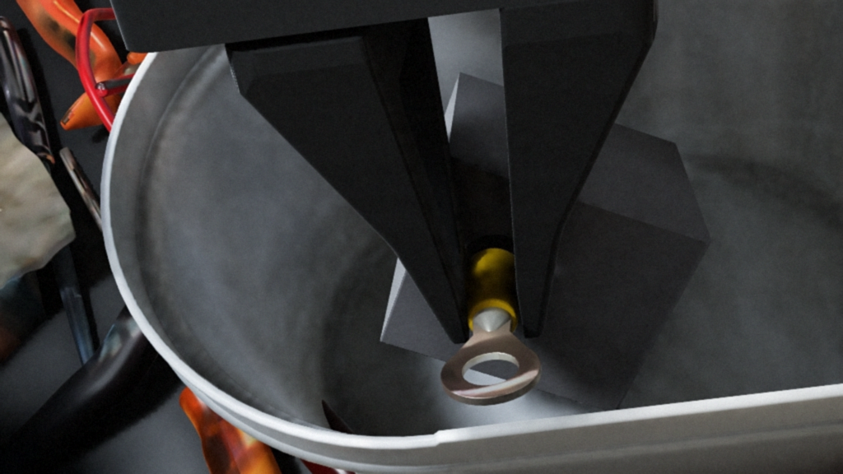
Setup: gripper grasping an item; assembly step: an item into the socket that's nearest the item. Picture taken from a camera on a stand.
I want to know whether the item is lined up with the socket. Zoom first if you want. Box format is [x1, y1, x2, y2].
[350, 160, 630, 440]
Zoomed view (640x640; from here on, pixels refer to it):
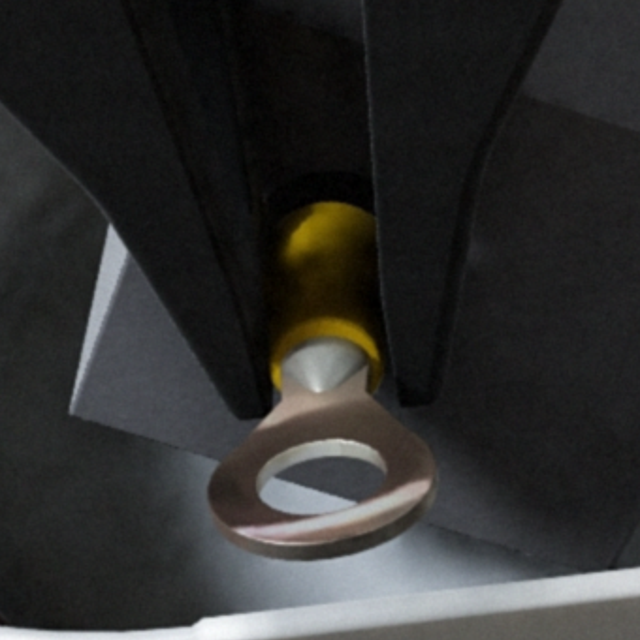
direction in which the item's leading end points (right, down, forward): [0.09, -0.42, 0.90]
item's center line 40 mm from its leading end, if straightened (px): (319, 549)
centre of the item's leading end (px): (330, 261)
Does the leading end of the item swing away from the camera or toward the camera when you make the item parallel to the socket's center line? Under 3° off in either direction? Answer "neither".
toward
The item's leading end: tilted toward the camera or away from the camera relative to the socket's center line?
away
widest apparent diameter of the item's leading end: 137 px
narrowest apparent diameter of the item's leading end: 120 px
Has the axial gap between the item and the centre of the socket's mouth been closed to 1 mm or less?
no
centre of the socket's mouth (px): (333, 240)
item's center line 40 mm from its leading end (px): (321, 513)
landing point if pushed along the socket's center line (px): (331, 217)
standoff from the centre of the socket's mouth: 7.8 mm
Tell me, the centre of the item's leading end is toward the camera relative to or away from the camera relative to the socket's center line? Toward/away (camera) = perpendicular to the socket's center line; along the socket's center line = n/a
toward
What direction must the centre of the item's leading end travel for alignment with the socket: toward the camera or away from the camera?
away
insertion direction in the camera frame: [0.09, -0.50, 0.86]
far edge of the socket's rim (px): (330, 308)
